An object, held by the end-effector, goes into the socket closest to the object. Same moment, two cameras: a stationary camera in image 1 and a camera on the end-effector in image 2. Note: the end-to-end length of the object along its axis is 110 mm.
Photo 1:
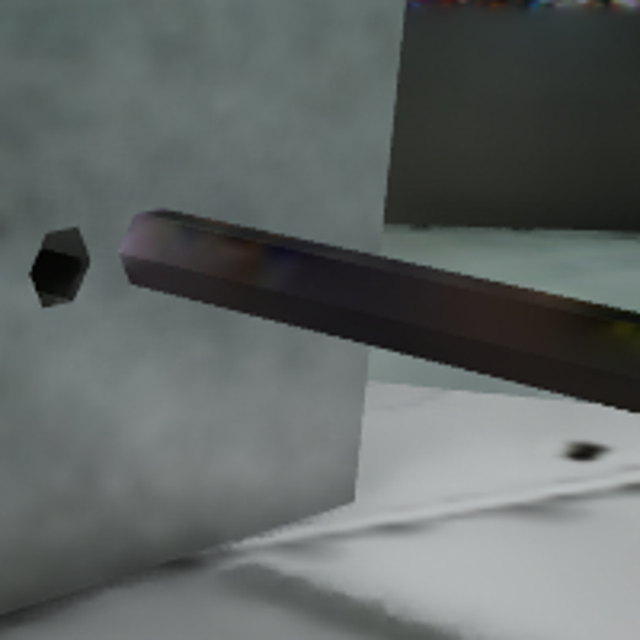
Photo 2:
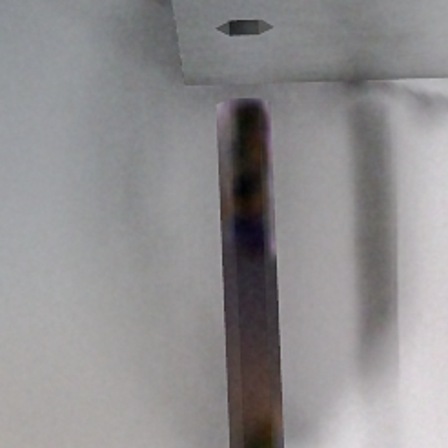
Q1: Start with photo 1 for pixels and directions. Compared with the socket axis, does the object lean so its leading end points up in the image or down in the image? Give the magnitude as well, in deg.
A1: 0°
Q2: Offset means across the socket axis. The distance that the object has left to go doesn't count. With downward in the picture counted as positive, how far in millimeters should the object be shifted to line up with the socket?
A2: +2.9 mm
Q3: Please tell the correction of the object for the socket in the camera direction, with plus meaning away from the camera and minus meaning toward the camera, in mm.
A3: +1.6 mm
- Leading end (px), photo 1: x=145, y=246
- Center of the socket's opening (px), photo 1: x=60, y=267
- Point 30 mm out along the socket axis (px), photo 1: x=414, y=361
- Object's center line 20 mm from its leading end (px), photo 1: x=392, y=305
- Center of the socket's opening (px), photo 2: x=244, y=27
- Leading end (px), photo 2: x=243, y=103
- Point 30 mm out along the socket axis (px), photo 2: x=254, y=319
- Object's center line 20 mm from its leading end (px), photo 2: x=250, y=304
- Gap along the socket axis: 8.3 mm
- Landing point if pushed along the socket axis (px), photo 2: x=240, y=18
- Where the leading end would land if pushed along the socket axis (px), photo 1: x=57, y=224
